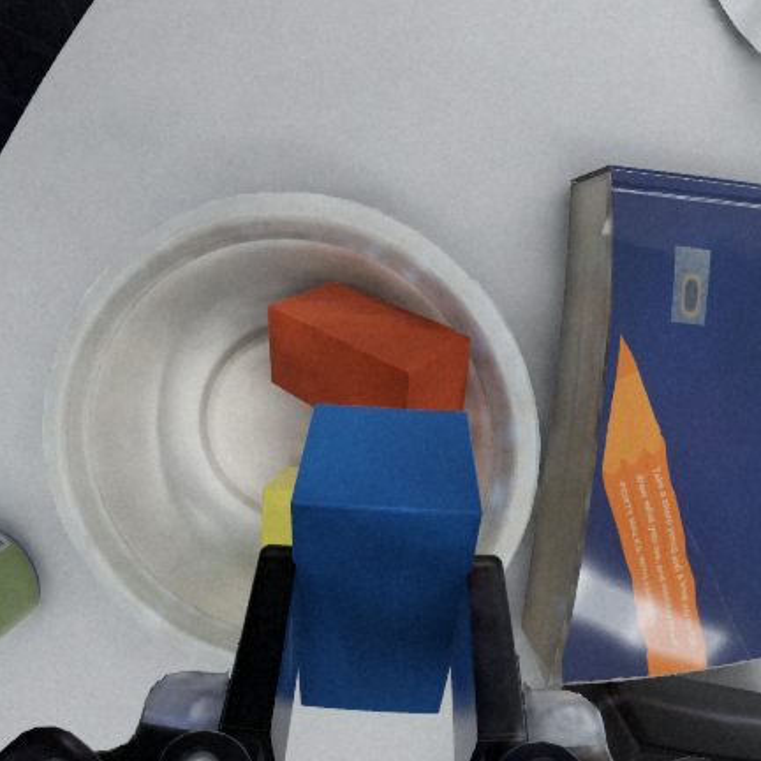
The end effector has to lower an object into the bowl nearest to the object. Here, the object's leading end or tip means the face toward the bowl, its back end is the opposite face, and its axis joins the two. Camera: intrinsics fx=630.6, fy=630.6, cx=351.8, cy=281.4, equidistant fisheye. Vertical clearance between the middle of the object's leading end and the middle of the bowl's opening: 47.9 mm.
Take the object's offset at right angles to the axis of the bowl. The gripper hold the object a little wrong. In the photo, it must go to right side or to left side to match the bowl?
Left side
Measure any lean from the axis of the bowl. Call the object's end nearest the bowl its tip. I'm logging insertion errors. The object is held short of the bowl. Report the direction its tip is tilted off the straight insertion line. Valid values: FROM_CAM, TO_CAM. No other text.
TO_CAM
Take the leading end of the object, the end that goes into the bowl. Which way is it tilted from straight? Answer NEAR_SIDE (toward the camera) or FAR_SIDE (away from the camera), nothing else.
NEAR_SIDE
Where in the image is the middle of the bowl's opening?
(276, 458)
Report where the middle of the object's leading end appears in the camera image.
(383, 523)
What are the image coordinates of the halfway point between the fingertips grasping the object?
(380, 581)
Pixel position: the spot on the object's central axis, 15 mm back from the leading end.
(380, 573)
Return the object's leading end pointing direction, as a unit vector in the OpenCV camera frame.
[0.07, -0.34, 0.94]
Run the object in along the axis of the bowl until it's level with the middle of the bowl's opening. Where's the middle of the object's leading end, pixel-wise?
(383, 467)
